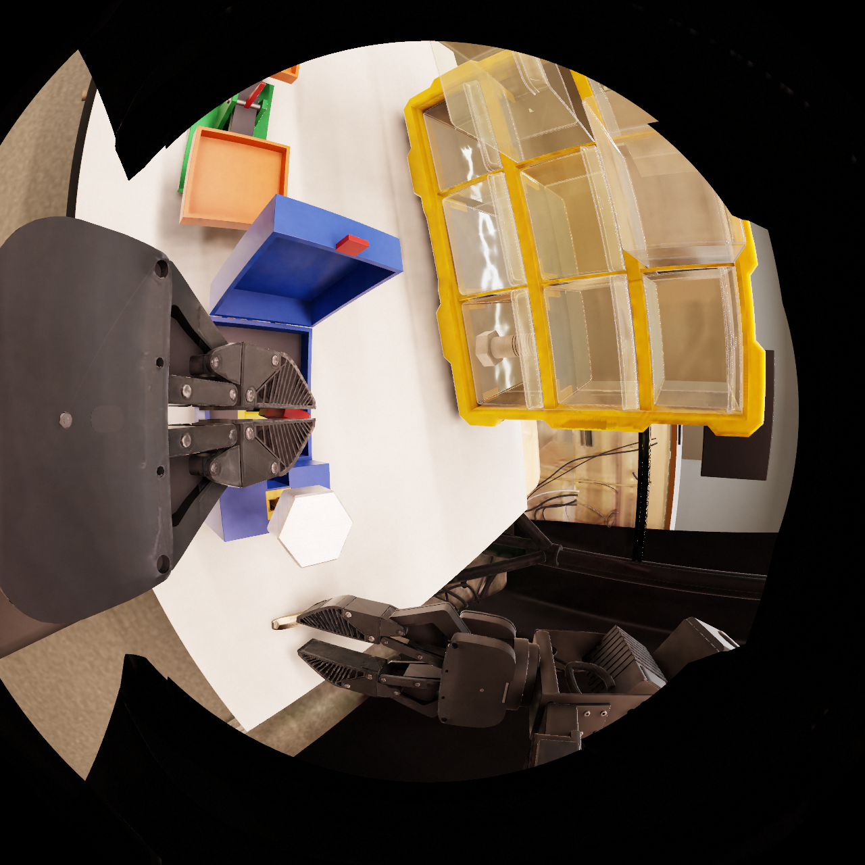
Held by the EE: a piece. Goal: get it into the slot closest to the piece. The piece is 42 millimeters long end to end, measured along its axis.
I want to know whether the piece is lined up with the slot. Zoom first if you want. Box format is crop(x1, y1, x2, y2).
crop(210, 370, 310, 470)
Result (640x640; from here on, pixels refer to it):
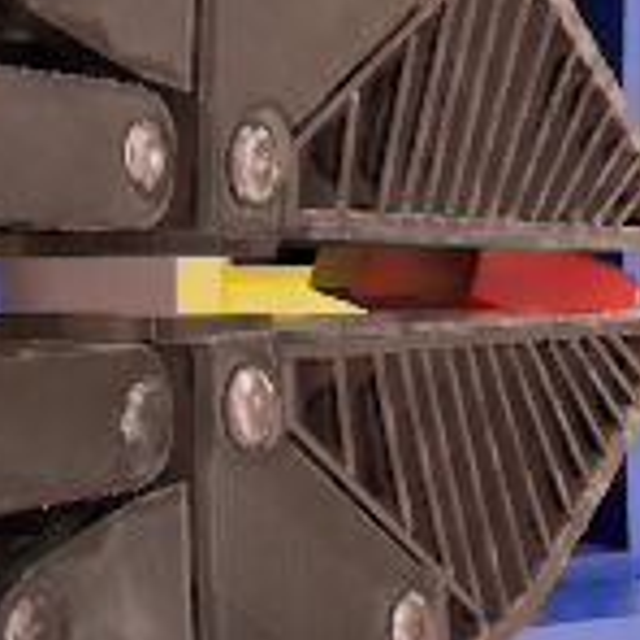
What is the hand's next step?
Roll the piece 20 degrees counterclockwise, as seen from its back end. Shift the piece 4.8 mm up in the image. Then guide it straight in.
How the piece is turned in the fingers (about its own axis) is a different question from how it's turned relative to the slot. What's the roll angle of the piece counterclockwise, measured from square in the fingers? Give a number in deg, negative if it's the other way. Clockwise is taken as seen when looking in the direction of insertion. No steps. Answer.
-19
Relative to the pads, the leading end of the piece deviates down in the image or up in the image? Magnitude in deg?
0 degrees
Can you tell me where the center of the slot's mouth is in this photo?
(290,237)
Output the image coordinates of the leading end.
(362,285)
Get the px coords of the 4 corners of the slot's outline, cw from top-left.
(226,200), (353,199), (354,274), (226,277)
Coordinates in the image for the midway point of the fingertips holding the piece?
(544,280)
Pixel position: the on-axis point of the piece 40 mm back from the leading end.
(546,289)
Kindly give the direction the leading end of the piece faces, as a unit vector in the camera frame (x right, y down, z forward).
[-0.75, -0.05, 0.66]
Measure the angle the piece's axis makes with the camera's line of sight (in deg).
23 degrees
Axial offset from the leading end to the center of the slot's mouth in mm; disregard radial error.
18.8 mm
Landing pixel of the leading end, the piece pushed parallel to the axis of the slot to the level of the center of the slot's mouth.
(291,285)
